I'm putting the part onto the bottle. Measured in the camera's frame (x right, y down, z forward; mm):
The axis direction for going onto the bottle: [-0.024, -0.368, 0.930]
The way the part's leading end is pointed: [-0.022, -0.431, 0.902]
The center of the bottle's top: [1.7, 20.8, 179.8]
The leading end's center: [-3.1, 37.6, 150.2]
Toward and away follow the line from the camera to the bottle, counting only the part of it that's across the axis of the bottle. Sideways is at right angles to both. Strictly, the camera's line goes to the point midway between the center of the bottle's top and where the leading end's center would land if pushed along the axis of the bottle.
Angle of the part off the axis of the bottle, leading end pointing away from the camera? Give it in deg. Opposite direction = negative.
-4

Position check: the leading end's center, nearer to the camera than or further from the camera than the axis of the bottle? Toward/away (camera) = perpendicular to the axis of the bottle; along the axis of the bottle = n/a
further

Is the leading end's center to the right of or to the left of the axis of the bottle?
left
